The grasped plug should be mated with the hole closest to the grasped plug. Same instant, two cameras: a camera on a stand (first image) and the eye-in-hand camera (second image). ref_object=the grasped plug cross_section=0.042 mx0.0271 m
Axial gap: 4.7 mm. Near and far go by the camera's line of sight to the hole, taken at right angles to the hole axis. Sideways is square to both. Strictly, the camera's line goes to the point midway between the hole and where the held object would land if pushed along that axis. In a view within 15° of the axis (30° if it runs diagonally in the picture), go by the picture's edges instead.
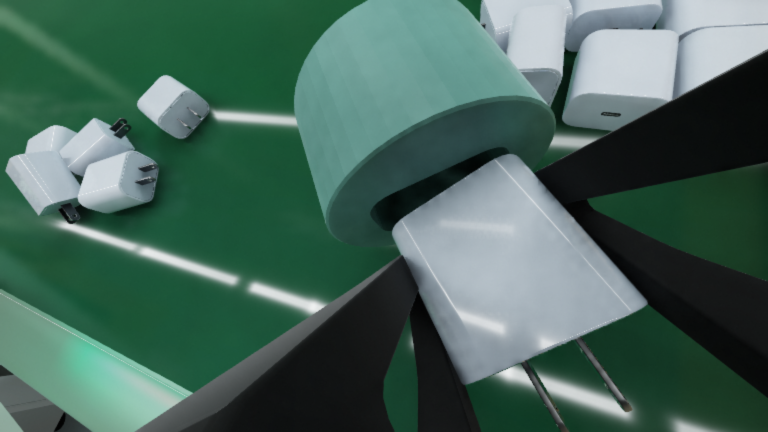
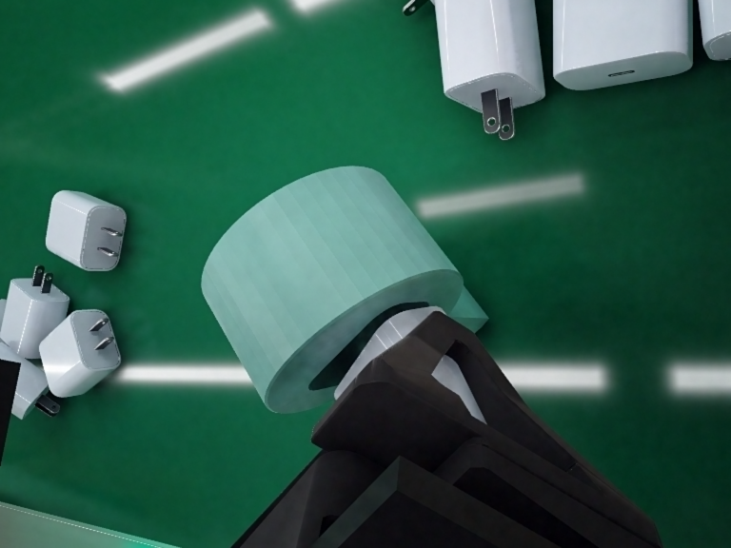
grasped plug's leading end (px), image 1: [456, 205]
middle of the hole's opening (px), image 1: [439, 195]
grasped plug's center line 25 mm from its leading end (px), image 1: [503, 277]
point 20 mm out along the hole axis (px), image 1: [469, 253]
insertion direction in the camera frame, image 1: [-0.33, -0.85, 0.41]
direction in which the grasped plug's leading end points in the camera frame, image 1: [-0.37, -0.79, 0.49]
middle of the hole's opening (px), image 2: [369, 347]
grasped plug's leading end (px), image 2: [386, 352]
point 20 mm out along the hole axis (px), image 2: [405, 400]
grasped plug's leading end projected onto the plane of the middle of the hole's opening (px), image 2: [378, 340]
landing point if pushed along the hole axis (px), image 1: [449, 192]
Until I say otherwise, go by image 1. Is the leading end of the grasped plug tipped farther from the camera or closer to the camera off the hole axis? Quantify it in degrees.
4.3° farther
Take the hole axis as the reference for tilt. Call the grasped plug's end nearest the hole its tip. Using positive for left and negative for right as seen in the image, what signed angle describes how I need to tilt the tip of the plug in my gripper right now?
-4.6°
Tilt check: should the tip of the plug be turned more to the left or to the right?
right
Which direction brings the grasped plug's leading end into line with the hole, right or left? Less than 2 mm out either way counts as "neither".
left
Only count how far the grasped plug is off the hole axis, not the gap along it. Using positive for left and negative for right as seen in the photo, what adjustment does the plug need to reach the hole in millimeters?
+3 mm
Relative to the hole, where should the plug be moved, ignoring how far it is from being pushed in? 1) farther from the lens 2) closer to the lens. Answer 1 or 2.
2
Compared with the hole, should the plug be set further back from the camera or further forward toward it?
Further forward
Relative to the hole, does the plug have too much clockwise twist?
No.
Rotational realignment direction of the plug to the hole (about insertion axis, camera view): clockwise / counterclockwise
clockwise
